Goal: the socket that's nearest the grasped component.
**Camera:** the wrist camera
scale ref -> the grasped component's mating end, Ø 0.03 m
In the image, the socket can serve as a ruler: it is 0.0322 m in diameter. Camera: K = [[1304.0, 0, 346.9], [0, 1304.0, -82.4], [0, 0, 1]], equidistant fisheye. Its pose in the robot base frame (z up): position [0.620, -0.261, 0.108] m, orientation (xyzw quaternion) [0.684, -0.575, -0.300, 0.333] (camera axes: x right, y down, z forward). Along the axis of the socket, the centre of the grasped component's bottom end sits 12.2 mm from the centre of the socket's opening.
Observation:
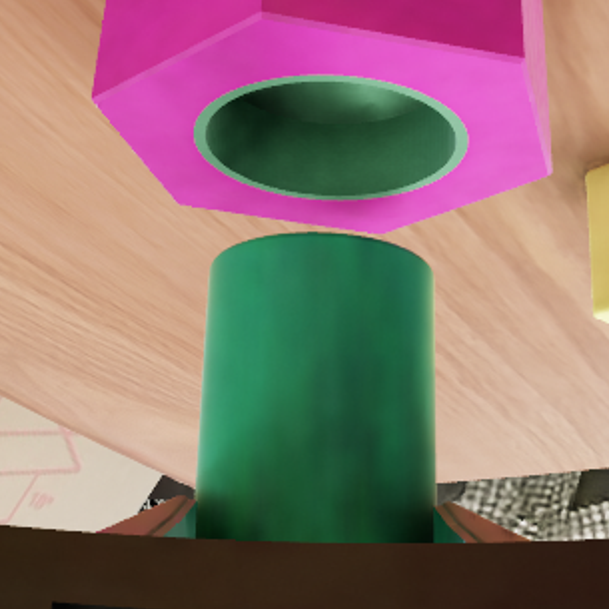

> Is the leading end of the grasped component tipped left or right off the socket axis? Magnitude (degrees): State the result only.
left, 0.4°
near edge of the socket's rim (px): (333, 81)
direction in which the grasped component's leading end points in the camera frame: [0.02, -0.81, 0.59]
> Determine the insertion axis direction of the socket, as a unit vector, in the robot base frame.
[0.00, 0.00, -1.00]
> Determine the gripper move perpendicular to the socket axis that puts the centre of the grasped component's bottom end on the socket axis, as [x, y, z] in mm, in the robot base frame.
[14.0, 1.3, 0.0]
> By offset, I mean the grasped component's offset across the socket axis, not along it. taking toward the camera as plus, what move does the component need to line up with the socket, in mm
+14 mm
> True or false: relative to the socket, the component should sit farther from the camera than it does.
False
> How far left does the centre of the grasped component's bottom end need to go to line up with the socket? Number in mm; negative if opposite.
-1
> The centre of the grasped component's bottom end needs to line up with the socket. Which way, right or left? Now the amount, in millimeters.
right, 1 mm
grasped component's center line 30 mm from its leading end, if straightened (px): (313, 491)
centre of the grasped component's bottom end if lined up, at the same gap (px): (327, 231)
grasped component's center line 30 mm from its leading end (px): (314, 492)
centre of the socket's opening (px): (330, 143)
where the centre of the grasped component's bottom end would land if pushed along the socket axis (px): (325, 189)
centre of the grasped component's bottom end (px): (321, 271)
